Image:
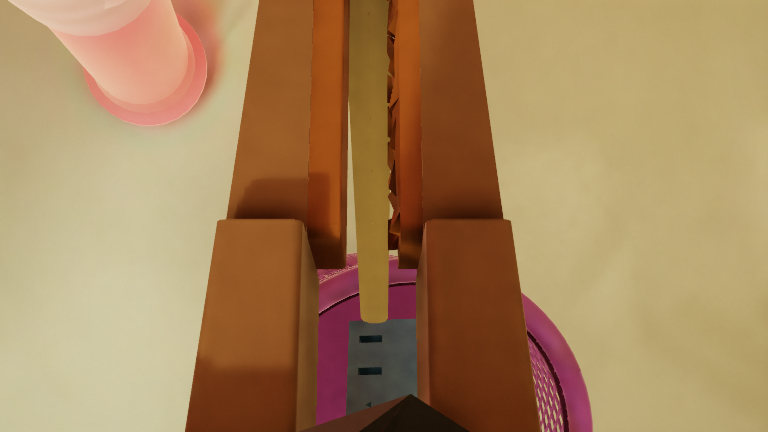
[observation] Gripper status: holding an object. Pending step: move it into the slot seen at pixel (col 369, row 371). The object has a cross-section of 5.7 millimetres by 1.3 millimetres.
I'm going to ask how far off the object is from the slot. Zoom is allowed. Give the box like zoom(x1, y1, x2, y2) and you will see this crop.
zoom(270, 162, 540, 432)
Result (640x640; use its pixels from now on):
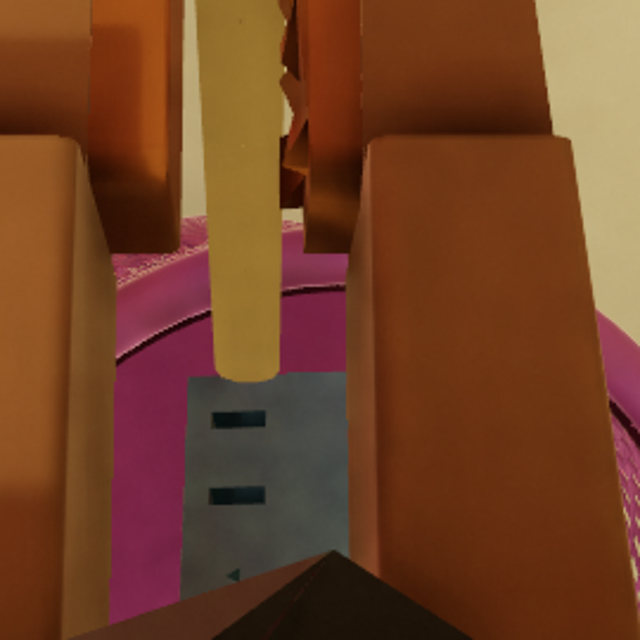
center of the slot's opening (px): (236, 495)
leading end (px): (247, 375)
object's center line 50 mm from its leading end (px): (242, 76)
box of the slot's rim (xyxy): [208, 486, 264, 505]
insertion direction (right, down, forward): [0.09, 0.56, 0.82]
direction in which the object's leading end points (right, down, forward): [0.00, 0.52, 0.86]
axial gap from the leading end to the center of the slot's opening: 53.1 mm
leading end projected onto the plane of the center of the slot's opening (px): (295, 587)

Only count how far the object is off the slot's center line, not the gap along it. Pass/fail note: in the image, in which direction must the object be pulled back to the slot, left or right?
Left

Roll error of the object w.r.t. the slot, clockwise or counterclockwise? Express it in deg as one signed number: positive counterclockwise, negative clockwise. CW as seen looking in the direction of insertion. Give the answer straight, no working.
-0.6

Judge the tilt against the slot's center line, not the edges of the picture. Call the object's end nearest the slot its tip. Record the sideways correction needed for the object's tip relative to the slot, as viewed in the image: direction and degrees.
Right, 4.5°

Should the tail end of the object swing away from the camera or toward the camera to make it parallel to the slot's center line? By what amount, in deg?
away, 4.3°

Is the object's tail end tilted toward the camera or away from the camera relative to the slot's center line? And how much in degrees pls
toward, 4.3°

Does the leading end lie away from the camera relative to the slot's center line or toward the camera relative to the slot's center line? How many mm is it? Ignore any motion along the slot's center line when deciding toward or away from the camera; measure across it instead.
toward, 12.6 mm

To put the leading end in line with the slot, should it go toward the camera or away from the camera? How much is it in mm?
away, 12.6 mm
